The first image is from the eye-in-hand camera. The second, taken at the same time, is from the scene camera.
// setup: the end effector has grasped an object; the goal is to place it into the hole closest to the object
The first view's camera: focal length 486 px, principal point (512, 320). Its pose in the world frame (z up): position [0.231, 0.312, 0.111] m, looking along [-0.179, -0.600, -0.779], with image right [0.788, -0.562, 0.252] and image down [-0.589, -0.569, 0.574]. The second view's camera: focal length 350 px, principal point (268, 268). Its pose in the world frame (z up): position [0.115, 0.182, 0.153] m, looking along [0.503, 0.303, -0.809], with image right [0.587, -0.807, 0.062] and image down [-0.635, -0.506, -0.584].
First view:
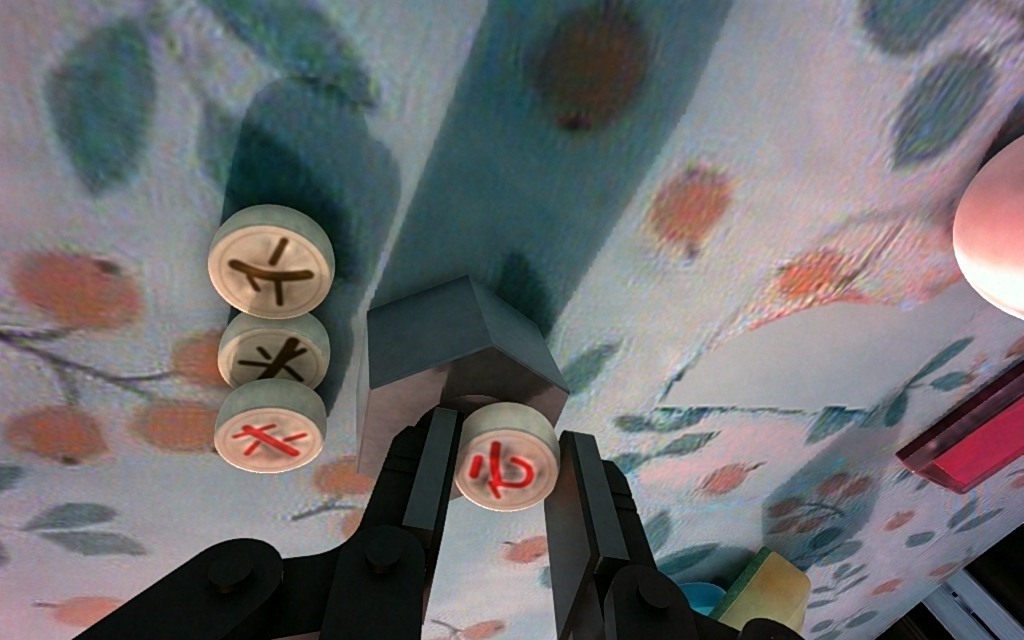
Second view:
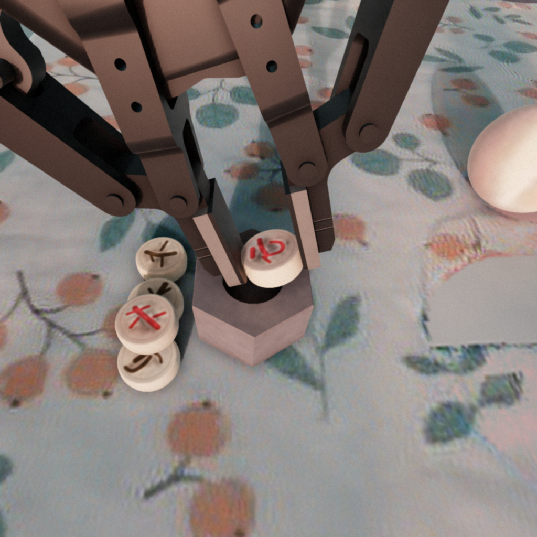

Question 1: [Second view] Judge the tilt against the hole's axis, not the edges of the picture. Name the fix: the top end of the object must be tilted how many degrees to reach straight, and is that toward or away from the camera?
7 degrees toward the camera

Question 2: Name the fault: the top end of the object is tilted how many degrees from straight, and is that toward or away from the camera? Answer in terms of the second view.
7 degrees away from the camera

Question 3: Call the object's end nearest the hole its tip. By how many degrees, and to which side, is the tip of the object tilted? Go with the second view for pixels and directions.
18° to the right

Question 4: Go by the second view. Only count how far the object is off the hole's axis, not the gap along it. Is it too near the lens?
No

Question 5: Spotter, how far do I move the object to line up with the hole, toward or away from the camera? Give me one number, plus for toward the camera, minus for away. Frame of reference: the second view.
+3.0 mm

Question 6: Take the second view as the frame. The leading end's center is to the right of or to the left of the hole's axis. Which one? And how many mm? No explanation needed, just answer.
8.8 mm right

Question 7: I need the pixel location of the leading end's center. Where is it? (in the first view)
(506, 443)

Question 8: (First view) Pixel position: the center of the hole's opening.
(465, 433)

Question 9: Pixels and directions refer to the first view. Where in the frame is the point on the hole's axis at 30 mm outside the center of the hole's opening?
(491, 547)

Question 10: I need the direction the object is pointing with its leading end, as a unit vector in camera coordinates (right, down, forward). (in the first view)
[0.00, -0.40, 0.92]

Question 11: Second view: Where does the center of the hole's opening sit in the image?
(253, 276)

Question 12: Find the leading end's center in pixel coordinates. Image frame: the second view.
(275, 265)

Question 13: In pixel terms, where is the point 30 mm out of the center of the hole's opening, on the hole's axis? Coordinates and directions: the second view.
(255, 228)

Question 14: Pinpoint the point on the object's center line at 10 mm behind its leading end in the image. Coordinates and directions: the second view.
(269, 248)

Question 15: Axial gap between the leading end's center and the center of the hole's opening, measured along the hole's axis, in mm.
5.0 mm

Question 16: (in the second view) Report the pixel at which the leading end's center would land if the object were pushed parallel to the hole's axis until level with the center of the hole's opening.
(274, 272)

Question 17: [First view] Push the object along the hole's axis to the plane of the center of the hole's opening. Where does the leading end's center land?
(501, 428)
